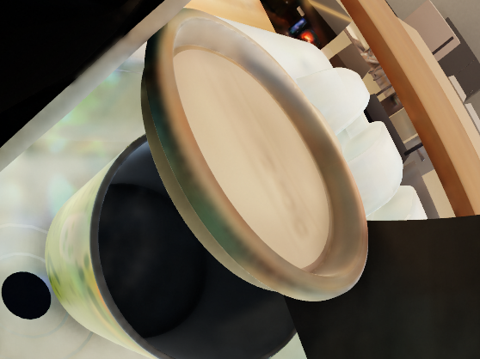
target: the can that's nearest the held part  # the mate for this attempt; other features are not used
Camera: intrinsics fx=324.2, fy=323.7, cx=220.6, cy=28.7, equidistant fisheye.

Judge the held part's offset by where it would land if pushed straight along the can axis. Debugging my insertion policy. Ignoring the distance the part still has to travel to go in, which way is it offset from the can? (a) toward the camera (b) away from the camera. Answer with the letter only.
b
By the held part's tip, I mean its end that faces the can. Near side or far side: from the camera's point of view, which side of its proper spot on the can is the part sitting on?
Far side
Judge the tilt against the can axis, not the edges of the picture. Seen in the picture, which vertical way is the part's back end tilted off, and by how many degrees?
Up, 4°
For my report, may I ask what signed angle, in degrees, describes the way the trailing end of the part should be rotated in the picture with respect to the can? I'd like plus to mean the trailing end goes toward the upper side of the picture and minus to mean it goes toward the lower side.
-4°
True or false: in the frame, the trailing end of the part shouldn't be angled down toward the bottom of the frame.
False
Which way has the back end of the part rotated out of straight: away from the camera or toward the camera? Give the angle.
Away from the camera, 14°
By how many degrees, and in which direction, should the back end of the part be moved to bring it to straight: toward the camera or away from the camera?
14°, toward the camera
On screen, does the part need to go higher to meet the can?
No
